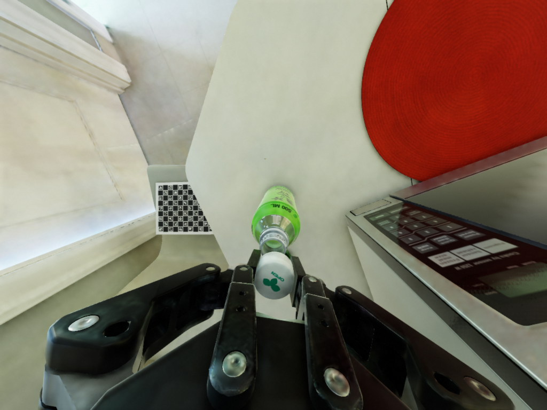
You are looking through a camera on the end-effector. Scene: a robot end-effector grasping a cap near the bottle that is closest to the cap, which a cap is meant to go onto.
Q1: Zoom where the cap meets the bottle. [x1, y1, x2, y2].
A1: [230, 220, 330, 320]
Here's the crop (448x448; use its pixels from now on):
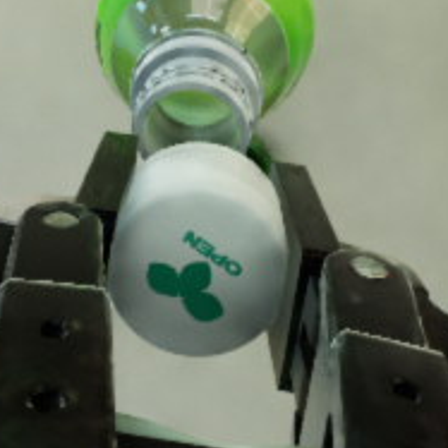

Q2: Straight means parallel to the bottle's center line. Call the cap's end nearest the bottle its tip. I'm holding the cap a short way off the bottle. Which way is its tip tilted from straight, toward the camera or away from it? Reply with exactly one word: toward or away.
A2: away

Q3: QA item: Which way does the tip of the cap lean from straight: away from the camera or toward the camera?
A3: The tip leans 9° away from the camera.

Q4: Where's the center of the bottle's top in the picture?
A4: [191, 134]

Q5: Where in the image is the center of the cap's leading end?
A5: [198, 218]

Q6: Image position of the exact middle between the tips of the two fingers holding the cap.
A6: [197, 197]

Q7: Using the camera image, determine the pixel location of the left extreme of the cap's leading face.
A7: [116, 209]

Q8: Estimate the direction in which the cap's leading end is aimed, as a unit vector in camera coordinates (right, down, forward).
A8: [0.02, -0.12, 0.99]

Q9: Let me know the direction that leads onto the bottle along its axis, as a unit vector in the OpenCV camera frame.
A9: [0.06, -0.26, 0.96]

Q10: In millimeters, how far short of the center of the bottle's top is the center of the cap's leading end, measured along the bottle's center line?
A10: 27 mm

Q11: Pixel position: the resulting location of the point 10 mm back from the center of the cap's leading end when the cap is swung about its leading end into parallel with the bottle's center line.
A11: [195, 257]

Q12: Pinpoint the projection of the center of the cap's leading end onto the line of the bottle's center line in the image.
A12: [181, 213]

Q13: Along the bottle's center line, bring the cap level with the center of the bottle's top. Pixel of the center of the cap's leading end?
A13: [205, 138]
